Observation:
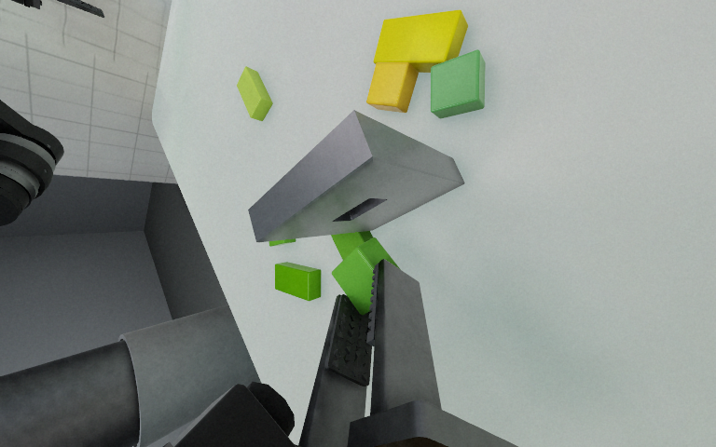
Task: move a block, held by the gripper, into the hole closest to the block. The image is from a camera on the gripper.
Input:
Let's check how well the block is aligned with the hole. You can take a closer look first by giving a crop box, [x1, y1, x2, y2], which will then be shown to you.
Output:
[240, 160, 410, 330]
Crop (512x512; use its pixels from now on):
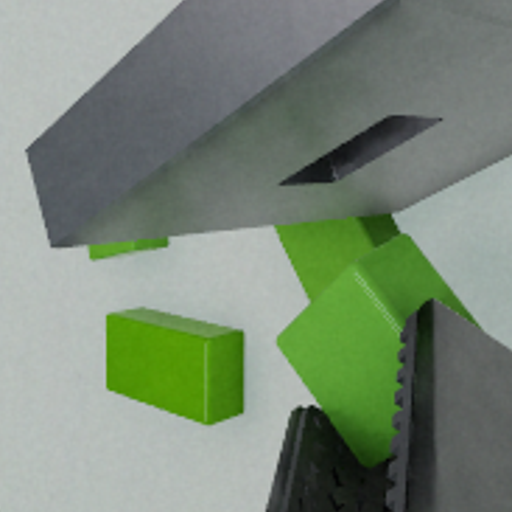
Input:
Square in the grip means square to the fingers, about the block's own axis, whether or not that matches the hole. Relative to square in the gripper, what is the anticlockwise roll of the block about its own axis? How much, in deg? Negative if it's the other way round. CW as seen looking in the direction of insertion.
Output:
8
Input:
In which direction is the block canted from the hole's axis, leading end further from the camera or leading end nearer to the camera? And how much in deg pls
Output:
0°
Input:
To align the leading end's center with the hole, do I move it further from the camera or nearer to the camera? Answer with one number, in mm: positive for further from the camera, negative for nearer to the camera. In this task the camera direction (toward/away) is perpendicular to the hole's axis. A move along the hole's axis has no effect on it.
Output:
-1.7
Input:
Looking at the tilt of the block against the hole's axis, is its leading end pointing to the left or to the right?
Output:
Left
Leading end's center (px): [337, 285]
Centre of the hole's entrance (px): [359, 152]
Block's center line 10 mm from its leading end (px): [371, 330]
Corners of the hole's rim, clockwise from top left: [274, 185], [390, 114], [446, 118], [334, 182]
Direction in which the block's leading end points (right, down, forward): [-0.60, -0.77, 0.20]
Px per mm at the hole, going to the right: 5.4
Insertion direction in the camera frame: [-0.33, -0.92, 0.22]
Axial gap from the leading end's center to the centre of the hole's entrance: 21.7 mm
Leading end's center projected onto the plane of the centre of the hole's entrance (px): [300, 175]
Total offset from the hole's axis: 11.9 mm
